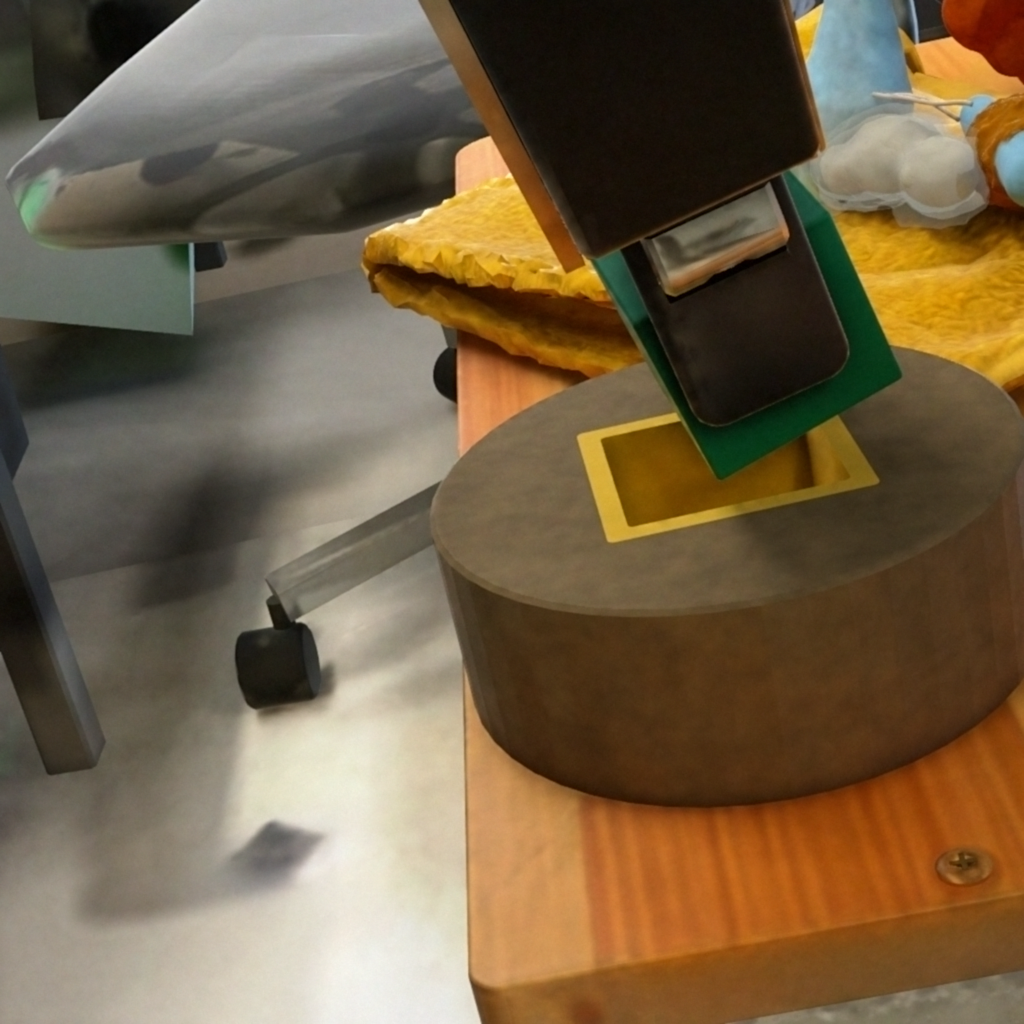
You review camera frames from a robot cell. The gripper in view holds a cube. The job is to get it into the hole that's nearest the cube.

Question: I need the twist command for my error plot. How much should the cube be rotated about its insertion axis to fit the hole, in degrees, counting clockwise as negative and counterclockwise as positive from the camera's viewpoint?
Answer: -5°
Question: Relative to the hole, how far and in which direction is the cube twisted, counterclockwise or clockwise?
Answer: It's twisted 5° counterclockwise.
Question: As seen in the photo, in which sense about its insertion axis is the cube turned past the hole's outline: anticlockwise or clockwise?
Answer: anticlockwise
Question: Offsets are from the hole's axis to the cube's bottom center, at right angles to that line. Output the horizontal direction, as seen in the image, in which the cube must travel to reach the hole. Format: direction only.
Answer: left
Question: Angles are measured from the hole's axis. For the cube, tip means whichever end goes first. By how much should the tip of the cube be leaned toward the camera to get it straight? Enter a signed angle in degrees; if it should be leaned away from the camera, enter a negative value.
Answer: 13°
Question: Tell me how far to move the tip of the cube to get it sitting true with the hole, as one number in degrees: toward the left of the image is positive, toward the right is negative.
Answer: 15°
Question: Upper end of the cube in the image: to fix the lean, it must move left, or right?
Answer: right
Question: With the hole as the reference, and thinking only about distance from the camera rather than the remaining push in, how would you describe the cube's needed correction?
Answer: Closer to the camera
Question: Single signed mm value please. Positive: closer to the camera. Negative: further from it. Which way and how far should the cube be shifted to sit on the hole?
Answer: 1.2
